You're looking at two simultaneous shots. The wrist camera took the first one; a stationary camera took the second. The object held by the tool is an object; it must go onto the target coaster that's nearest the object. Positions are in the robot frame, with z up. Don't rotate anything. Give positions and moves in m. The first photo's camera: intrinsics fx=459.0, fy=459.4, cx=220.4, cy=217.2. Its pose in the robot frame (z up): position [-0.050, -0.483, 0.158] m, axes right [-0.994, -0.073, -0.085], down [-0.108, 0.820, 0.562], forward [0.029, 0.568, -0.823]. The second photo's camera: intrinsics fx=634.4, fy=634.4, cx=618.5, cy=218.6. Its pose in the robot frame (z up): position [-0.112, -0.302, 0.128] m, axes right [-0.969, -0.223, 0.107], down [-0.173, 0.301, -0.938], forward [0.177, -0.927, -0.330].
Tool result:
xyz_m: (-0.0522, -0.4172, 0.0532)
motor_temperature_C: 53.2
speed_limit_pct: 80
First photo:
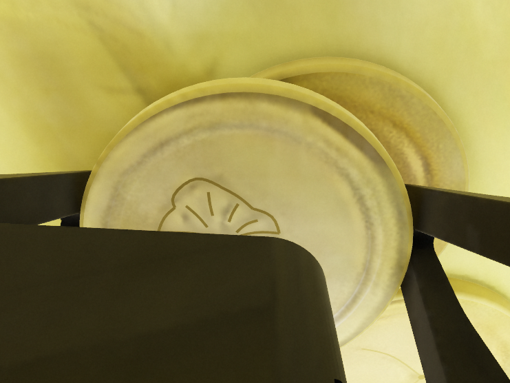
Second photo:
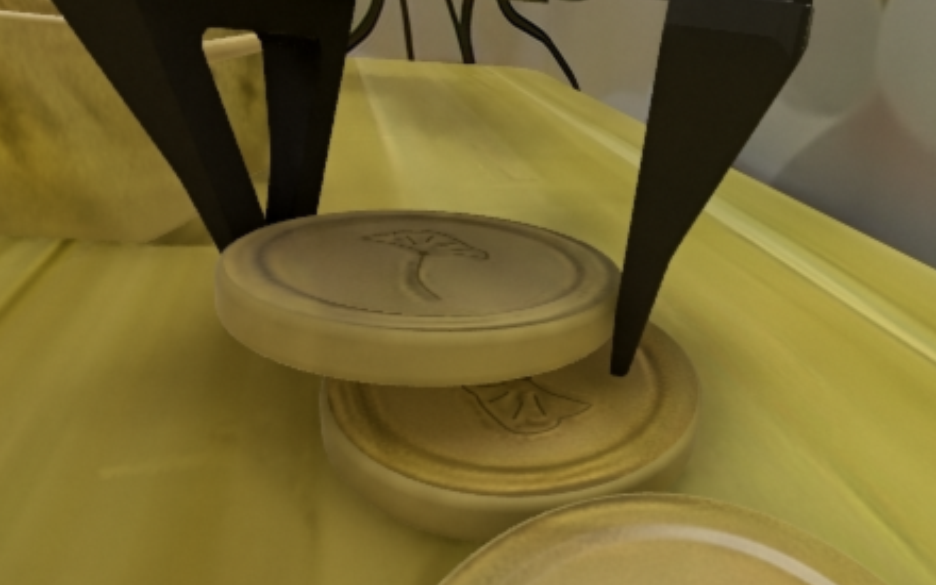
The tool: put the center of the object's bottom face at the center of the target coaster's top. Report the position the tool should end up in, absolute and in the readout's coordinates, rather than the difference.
(-0.0719, -0.4187, 0.0404)
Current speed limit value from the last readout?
80%
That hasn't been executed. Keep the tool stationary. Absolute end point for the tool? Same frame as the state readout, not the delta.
(-0.0522, -0.4172, 0.0532)
